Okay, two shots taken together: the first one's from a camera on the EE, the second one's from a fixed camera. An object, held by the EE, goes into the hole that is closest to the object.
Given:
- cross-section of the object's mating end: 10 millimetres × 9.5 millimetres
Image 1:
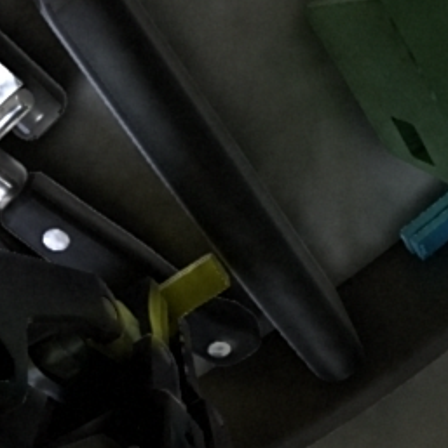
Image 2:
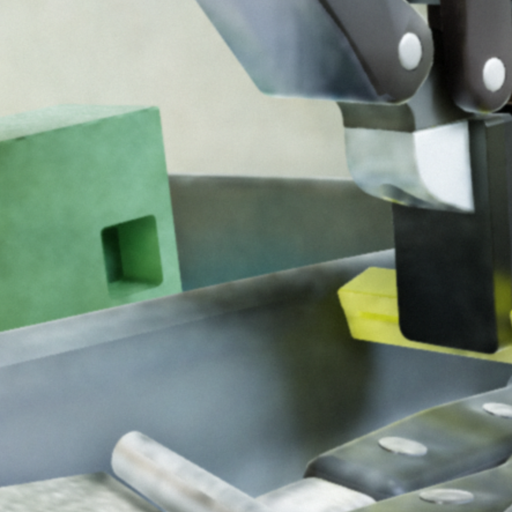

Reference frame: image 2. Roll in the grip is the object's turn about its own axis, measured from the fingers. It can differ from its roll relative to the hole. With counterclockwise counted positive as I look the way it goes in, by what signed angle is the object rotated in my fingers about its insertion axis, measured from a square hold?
15°

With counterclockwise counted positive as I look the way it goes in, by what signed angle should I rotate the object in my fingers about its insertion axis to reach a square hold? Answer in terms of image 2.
-15°

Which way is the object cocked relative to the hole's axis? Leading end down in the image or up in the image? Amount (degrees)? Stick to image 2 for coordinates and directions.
0°

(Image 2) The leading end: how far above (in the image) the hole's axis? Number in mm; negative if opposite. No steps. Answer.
-3.2

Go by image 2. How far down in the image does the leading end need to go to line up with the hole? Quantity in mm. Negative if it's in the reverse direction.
-3.2

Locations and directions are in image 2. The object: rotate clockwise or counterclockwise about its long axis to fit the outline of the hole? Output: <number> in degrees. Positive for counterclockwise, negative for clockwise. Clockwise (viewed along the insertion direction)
-14

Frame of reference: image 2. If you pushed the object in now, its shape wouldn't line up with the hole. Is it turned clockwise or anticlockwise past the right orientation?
It's turned anticlockwise past it.
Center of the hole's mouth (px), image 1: (412, 141)
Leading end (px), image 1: (221, 267)
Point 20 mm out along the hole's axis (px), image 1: (355, 183)
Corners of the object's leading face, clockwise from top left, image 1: (211, 250), (230, 277), (231, 286), (211, 257)
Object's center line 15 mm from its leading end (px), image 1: (175, 296)
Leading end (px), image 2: (359, 302)
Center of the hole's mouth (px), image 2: (132, 257)
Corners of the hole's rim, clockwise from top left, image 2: (100, 228), (155, 213), (164, 284), (109, 301)
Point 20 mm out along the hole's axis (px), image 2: (198, 265)
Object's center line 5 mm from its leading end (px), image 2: (380, 305)
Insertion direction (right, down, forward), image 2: [-0.68, -0.06, 0.73]
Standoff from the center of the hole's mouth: 62.9 mm
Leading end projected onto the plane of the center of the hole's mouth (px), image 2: (132, 272)
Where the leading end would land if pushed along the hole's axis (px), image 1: (406, 137)
